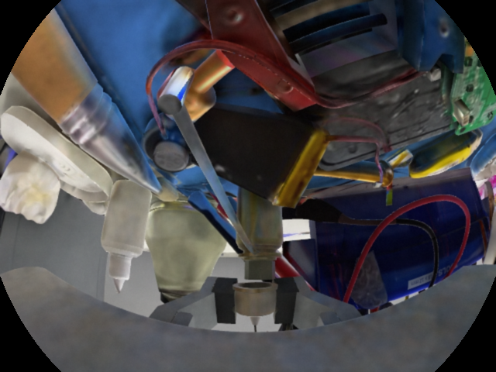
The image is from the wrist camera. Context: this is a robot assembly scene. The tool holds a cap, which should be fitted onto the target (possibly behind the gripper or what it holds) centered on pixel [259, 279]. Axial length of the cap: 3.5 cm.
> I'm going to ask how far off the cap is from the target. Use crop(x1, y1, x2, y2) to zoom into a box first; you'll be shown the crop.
crop(200, 240, 300, 340)
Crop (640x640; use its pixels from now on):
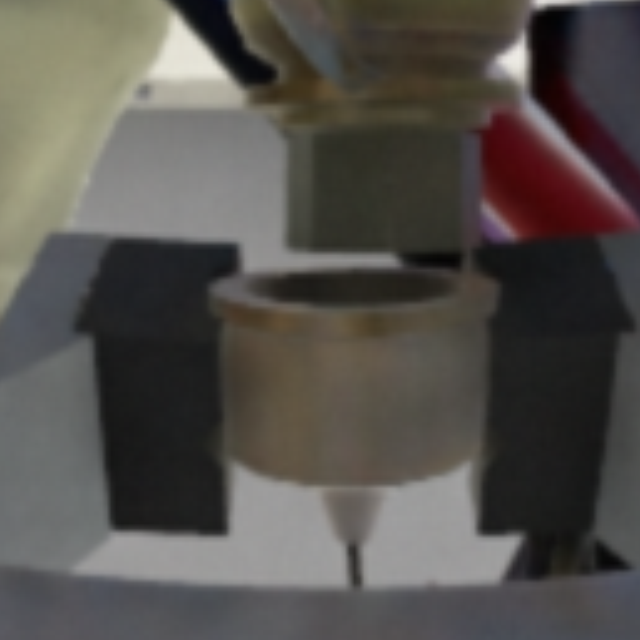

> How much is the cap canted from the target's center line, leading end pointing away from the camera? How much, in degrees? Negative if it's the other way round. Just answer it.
-5

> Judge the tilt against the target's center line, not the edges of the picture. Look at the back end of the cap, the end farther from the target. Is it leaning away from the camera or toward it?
Away

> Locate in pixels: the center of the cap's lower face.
(353, 286)

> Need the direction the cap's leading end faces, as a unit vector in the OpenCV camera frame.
[0.00, -0.93, 0.37]

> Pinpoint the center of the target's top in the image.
(384, 249)

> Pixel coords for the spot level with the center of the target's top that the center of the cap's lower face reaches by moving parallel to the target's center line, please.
(353, 251)

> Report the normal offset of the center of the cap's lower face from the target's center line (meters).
0.0029
